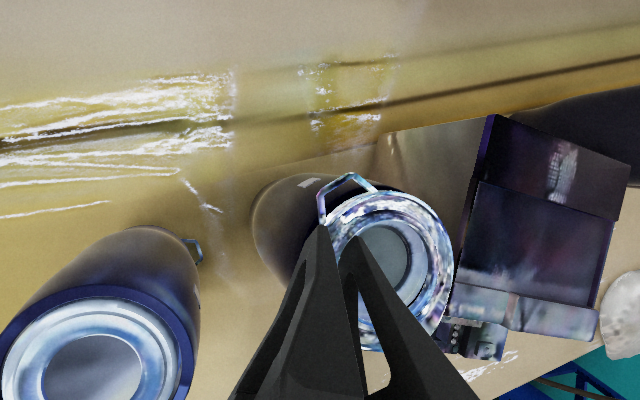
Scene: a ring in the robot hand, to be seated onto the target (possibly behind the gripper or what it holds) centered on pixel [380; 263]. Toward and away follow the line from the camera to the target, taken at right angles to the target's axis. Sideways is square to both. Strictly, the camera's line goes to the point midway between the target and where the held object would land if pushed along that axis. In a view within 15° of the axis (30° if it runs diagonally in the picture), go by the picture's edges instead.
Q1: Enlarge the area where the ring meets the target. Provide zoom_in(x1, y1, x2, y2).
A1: zoom_in(200, 80, 470, 350)
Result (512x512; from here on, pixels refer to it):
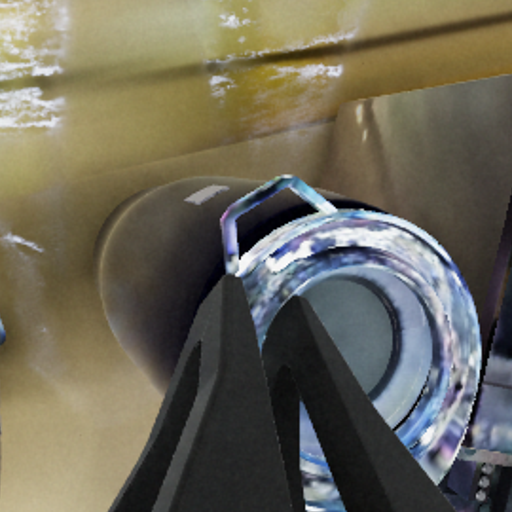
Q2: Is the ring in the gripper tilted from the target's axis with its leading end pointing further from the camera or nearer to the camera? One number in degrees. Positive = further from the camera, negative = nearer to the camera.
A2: 0
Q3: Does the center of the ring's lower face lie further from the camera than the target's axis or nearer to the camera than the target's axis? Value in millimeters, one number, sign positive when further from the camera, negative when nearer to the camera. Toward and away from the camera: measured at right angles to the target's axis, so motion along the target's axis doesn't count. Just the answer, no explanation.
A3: -5.5
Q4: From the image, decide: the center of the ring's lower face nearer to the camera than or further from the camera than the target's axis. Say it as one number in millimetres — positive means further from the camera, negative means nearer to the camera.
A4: -5.5
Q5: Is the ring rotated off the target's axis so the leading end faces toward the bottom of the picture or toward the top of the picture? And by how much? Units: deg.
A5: Up, 1°
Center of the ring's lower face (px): (335, 353)
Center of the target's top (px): (341, 347)
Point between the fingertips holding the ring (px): (253, 299)
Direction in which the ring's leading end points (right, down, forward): [-0.30, -0.10, 0.95]
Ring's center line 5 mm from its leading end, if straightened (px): (345, 358)
